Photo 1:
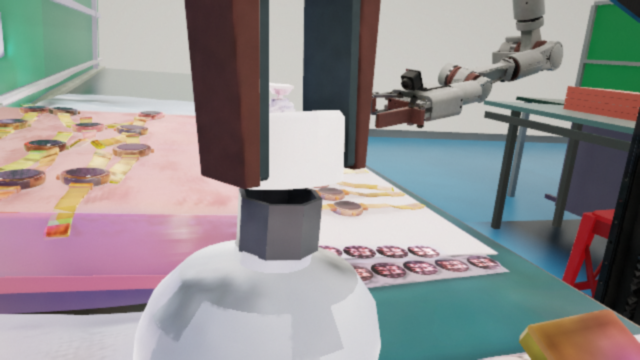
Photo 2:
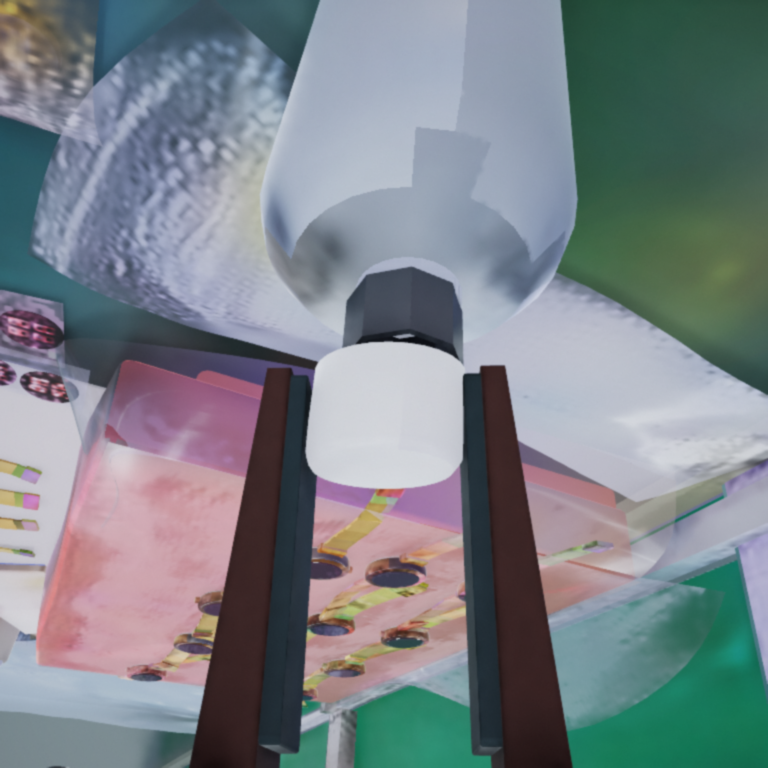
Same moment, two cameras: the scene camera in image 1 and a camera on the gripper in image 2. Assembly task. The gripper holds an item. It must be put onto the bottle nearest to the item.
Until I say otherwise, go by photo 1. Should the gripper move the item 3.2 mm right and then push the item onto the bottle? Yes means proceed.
No. That move goes the wrong way. Tilt the item's back end 8° right and 8° toward the camera, pivoting on its leading end. Move the item 3.2 mm left. Then guide it straight on.
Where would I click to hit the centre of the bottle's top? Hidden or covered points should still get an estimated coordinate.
[280, 193]
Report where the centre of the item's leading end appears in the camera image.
[292, 182]
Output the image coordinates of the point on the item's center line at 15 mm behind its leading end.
[289, 127]
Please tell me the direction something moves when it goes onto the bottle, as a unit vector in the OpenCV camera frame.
[-0.09, 0.97, 0.24]
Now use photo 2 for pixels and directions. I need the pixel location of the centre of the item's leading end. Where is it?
[390, 374]
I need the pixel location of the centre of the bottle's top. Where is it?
[403, 366]
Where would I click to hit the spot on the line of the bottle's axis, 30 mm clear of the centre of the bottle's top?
[398, 511]
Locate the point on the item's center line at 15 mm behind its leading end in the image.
[388, 451]
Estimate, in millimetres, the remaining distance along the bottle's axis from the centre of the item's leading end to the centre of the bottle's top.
3.5 mm
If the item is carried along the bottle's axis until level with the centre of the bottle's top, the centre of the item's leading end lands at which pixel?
[390, 359]
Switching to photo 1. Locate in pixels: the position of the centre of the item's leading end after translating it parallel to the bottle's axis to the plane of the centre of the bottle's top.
[291, 194]
